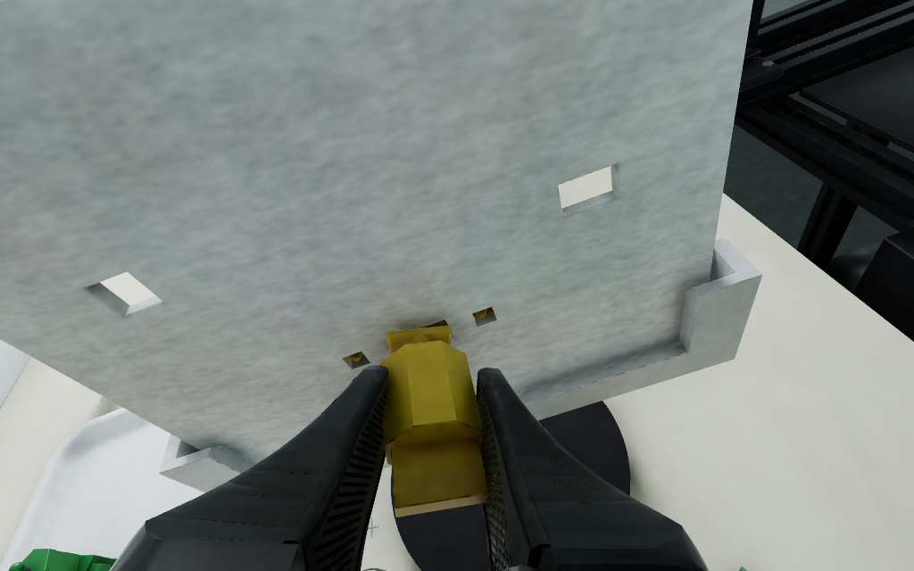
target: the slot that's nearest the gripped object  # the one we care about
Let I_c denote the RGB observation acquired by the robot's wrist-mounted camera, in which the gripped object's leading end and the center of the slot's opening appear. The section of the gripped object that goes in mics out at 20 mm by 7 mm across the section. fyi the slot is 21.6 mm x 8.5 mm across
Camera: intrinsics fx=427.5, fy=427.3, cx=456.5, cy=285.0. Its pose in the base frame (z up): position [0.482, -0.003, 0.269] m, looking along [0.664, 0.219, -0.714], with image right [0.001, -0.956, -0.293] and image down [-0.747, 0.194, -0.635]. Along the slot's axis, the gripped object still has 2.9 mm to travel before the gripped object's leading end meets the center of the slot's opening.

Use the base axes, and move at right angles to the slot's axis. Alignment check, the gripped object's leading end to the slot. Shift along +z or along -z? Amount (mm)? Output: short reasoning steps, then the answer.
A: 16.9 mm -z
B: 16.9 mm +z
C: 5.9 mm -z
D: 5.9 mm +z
Move right ≈ -0.1 mm, along [0.17, -0.95, -0.28]
Move to the far side ≈ 6.2 mm, along [-0.09, 0.27, -0.96]
z: -0.1 × -0.28 + 6.2 × -0.96 = -5.9 mm
Answer: C
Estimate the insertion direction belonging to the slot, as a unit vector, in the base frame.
[0.98, 0.19, -0.04]
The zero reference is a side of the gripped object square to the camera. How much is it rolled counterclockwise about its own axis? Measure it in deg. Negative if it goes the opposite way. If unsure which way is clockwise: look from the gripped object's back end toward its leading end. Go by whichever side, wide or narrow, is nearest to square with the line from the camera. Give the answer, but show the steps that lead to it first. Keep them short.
Across its leading end, its midline runs from (387, 336) to (449, 330)
Square to the camera, that would run from (387, 338) to (449, 329)
So it's rolled about 4° clockwise
Answer: -4
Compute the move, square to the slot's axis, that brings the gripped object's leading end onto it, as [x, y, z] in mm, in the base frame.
[-0.6, 1.7, -6.0]
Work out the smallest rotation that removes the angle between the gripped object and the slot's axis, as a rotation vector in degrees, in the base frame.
[0, 1, 0]
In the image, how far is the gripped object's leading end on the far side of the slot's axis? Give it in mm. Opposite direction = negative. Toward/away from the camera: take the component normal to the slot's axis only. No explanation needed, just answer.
-6.2
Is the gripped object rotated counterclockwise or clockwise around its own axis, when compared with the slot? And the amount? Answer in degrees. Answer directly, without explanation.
20° clockwise
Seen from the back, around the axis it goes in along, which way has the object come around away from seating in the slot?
Clockwise
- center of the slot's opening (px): (419, 339)
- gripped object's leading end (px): (418, 333)
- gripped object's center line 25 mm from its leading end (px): (428, 401)
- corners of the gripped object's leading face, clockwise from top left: (386, 329), (449, 323), (449, 337), (388, 343)
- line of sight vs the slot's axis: 50°
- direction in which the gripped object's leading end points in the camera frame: [-0.17, -0.68, 0.71]
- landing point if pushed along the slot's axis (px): (417, 326)
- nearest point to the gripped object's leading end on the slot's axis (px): (420, 345)
